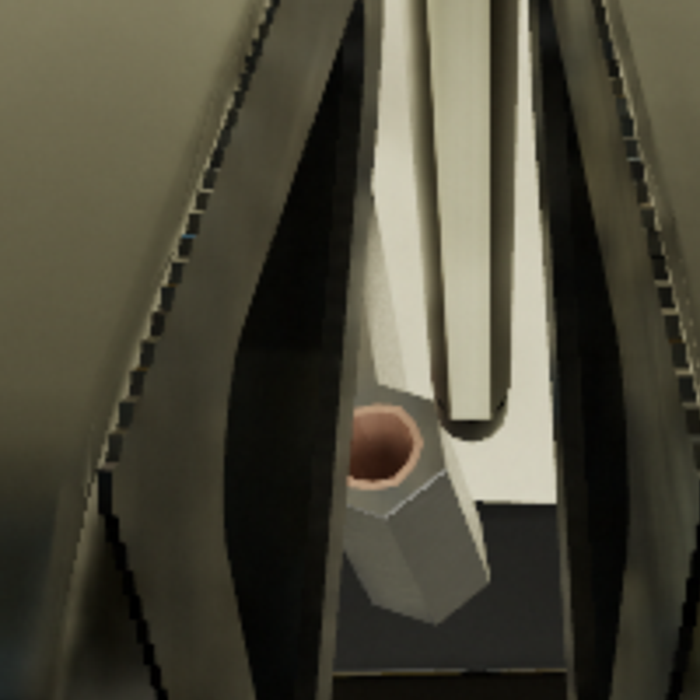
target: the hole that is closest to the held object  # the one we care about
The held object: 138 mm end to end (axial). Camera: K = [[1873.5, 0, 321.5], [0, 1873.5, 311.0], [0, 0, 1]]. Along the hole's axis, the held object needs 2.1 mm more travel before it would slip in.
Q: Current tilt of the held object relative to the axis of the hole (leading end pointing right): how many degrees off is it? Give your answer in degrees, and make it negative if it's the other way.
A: -5.4
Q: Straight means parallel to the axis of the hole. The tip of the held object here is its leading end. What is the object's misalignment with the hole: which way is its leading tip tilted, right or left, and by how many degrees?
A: Left, 5.4 degrees
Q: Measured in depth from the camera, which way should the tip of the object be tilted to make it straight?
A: Toward the camera
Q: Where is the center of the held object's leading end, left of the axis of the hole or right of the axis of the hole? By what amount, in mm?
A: right, 10.8 mm
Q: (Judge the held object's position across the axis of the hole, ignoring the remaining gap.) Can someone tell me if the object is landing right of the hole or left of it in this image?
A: It's landing right of it.
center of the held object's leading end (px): x=471, y=411
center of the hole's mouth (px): x=375, y=446
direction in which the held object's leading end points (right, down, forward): [0.08, 0.40, 0.91]
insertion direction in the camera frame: [0.22, 0.49, 0.85]
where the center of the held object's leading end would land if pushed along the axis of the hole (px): x=474, y=420
